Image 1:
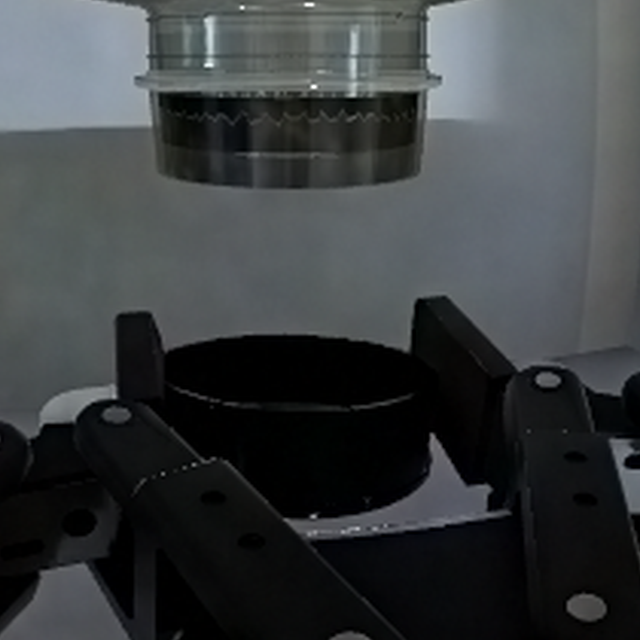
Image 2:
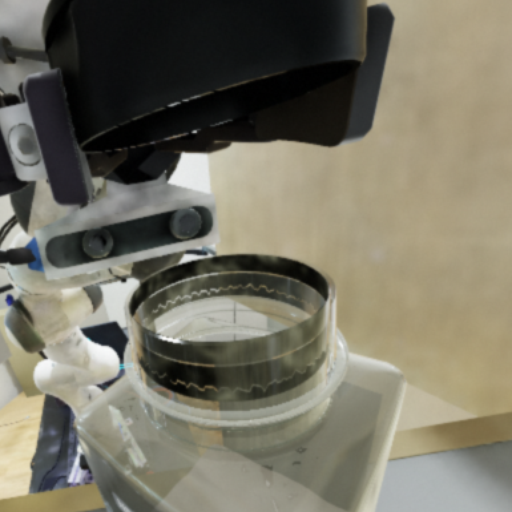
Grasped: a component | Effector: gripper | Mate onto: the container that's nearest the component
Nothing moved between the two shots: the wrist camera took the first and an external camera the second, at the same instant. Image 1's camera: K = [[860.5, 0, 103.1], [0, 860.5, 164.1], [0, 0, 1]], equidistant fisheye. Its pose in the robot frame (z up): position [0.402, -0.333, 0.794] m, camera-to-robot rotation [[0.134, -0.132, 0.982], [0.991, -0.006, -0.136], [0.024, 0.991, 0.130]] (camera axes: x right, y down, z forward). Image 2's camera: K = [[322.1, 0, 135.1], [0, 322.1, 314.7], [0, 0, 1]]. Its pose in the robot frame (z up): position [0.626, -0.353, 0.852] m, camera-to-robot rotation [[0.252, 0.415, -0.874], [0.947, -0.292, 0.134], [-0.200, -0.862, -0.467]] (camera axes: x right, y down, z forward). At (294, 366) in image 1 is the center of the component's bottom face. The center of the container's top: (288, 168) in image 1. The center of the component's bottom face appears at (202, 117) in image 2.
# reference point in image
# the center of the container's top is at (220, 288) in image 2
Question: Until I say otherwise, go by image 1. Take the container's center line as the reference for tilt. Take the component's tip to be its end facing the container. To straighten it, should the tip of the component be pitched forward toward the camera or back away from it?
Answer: The tip should be pitched forward toward the camera.
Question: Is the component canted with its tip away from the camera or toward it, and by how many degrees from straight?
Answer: Tip away from the camera, 6°
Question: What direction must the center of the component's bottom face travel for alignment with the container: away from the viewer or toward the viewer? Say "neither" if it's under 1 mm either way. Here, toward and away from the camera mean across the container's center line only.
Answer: away
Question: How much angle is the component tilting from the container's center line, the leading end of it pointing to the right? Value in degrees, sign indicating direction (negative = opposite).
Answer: 0
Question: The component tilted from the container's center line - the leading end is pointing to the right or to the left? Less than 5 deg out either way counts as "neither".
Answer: neither
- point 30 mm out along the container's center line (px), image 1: (285, 325)
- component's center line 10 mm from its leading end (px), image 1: (291, 417)
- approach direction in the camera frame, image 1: [-0.02, -0.99, -0.13]
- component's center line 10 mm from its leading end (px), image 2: (194, 59)
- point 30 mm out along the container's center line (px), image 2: (208, 154)
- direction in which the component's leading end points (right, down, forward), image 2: [0.24, 0.89, 0.38]
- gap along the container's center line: 37 mm
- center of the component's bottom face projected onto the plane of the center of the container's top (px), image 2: (217, 280)
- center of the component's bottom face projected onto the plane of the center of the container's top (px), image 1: (299, 172)
